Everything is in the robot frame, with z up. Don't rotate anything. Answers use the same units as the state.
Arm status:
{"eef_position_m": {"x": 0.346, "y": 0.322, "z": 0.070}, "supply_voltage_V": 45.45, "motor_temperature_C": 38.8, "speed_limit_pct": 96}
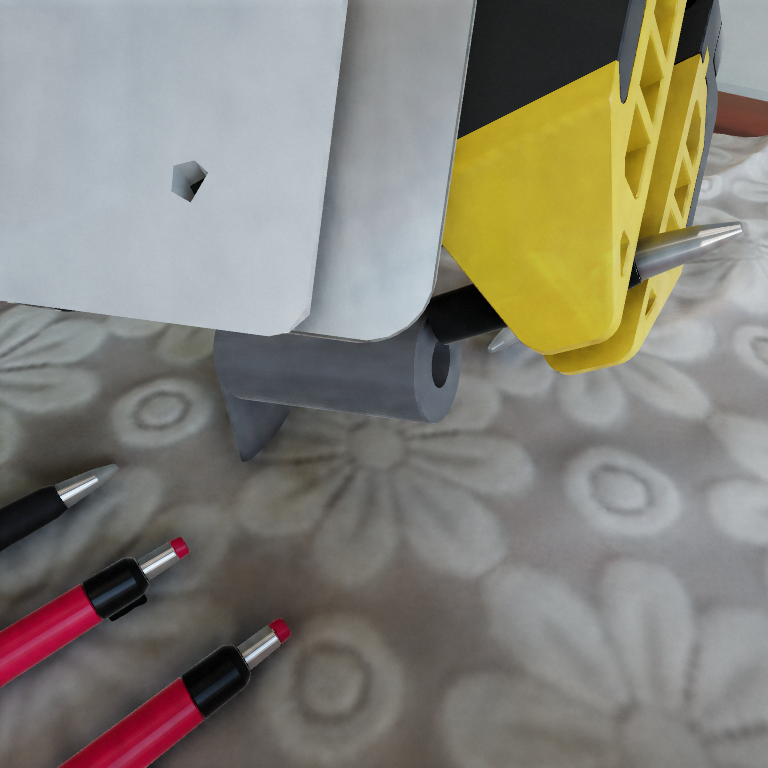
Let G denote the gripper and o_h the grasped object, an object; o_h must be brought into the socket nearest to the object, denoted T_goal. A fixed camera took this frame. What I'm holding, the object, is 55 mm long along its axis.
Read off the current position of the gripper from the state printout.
{"x": 0.346, "y": 0.322, "z": 0.070}
